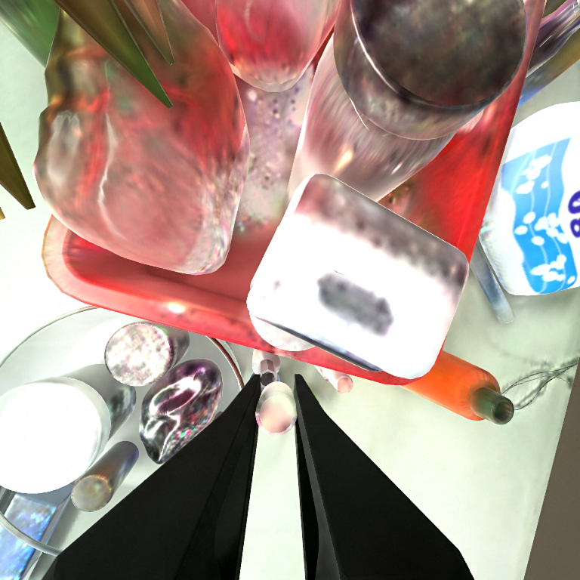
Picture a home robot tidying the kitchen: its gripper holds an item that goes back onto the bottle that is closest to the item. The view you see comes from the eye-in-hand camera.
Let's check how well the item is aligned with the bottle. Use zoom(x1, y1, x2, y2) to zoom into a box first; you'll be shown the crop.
zoom(190, 330, 320, 460)
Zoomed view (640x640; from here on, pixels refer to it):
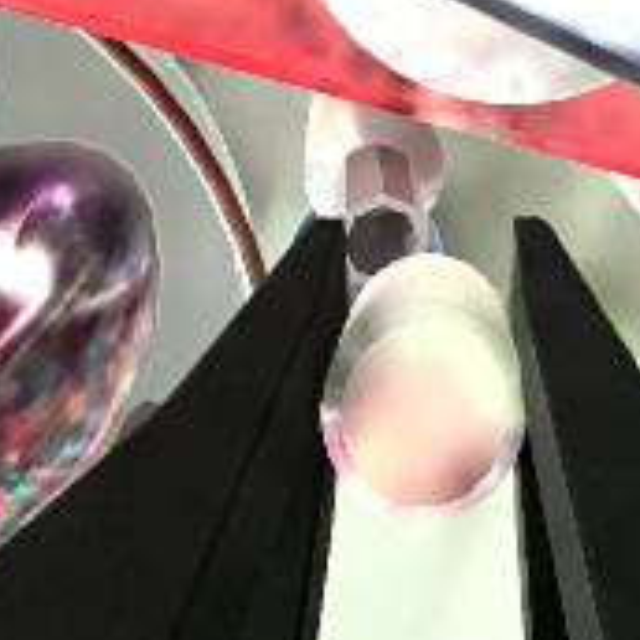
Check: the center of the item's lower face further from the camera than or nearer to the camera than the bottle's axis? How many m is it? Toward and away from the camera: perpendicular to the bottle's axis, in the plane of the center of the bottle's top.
nearer, 0.002 m
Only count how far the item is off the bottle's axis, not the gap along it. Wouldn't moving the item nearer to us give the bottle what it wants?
No
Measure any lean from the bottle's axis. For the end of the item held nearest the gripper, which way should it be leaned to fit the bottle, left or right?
right
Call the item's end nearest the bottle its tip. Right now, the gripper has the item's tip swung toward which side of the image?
Right
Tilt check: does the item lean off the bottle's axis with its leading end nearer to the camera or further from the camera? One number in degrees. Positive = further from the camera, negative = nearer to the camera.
+14
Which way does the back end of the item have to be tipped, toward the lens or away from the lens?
Away from the lens
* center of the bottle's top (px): (381, 242)
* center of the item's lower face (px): (427, 338)
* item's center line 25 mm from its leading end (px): (424, 409)
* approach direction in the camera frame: [-0.14, 0.01, 0.99]
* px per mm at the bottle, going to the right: 7.7
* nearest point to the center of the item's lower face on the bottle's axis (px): (393, 364)
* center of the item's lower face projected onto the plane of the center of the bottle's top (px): (408, 222)
